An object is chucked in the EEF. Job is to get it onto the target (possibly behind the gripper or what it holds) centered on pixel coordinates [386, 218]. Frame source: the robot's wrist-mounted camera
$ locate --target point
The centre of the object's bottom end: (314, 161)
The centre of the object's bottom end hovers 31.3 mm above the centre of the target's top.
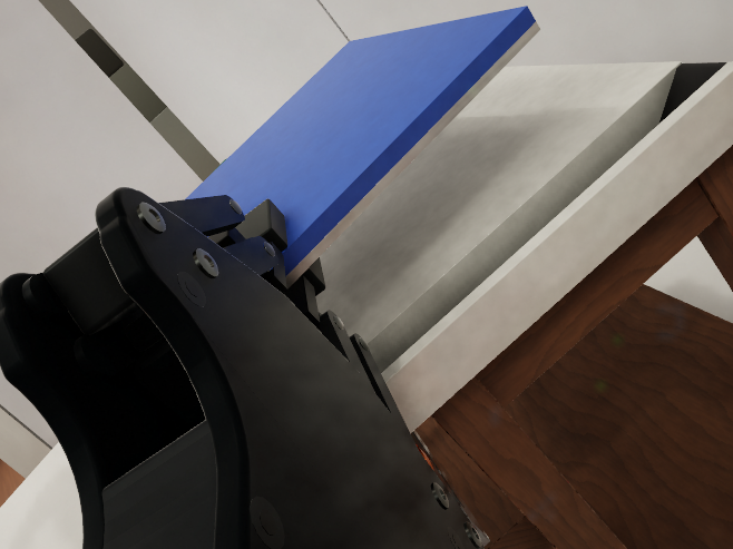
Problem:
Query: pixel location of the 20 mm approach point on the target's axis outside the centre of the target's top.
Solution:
(347, 172)

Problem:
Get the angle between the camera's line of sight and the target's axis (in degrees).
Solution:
68.1°

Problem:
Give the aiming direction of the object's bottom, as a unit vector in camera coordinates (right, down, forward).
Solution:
[0.61, 0.69, 0.40]

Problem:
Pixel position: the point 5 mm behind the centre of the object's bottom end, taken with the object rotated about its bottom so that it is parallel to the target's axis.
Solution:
(303, 148)

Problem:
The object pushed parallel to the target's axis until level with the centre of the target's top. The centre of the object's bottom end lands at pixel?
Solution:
(378, 235)

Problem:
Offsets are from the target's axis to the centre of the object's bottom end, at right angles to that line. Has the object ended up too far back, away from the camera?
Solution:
No

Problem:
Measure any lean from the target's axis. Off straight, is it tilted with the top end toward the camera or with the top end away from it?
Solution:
Top toward

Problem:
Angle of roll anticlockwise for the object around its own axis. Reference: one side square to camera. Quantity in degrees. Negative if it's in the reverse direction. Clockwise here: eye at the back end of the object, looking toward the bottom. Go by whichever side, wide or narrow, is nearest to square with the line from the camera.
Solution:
14.5

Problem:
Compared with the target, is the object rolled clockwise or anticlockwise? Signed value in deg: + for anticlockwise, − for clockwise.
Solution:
9.8

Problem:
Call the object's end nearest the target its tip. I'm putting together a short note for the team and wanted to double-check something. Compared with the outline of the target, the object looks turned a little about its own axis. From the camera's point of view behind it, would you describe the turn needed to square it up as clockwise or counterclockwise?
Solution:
Clockwise

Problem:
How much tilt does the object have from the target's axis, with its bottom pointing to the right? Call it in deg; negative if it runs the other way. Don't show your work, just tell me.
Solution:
-1.1
